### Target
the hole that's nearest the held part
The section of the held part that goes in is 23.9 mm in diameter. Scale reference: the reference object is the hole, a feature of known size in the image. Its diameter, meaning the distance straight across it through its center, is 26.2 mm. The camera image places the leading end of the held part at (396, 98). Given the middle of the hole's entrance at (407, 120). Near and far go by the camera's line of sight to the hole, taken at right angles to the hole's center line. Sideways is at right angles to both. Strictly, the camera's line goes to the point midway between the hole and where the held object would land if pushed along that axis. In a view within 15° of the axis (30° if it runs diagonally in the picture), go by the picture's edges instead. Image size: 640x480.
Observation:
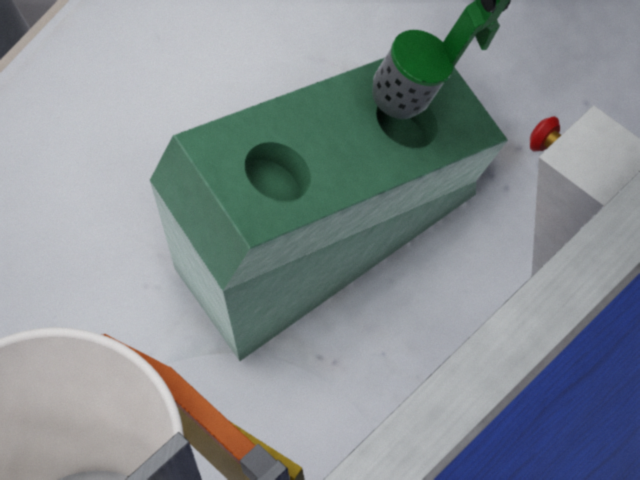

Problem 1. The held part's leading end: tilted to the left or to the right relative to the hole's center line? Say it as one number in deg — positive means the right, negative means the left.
+1
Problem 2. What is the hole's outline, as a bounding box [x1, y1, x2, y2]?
[376, 92, 437, 147]
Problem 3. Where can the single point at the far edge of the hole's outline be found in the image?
(420, 100)
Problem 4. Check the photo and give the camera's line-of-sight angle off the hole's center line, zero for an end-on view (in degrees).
43
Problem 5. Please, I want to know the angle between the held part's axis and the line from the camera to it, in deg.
44
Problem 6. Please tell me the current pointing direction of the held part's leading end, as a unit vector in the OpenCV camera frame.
[-0.34, 0.52, 0.78]
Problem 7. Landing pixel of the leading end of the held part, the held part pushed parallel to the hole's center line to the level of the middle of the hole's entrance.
(385, 113)
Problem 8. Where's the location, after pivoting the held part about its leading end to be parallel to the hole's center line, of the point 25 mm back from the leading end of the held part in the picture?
(421, 60)
